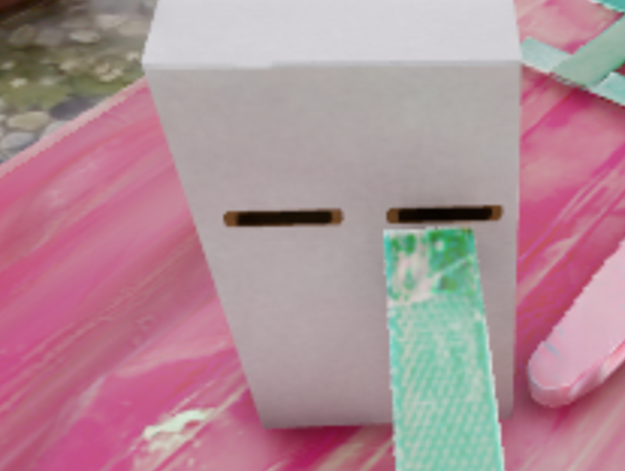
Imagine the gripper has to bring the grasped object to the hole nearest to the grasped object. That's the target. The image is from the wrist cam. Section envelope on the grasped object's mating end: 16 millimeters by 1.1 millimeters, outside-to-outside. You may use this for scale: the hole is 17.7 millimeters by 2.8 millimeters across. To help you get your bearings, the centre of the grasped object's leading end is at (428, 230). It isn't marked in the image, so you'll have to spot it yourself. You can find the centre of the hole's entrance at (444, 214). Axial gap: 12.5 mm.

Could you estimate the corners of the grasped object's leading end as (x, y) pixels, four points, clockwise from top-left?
(384, 231), (471, 226), (471, 230), (385, 235)
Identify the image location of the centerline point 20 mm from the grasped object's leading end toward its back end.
(433, 315)
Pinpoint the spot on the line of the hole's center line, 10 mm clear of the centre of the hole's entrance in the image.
(446, 249)
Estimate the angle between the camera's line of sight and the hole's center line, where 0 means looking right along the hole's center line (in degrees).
36
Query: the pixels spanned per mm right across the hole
5.4
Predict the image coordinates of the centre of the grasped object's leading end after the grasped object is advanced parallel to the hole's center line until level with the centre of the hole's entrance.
(426, 186)
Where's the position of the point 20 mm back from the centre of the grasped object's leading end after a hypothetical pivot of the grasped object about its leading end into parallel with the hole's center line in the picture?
(431, 311)
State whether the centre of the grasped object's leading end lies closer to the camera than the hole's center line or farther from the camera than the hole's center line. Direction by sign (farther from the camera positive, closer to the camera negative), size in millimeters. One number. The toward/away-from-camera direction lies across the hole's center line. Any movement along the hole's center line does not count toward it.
-5.9
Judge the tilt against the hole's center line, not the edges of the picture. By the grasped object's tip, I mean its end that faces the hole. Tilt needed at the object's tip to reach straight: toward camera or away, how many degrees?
Away, 3°
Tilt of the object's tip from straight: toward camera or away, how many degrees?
Toward, 3°
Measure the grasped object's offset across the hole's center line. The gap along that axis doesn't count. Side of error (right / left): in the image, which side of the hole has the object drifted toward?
Left
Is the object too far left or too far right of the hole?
left
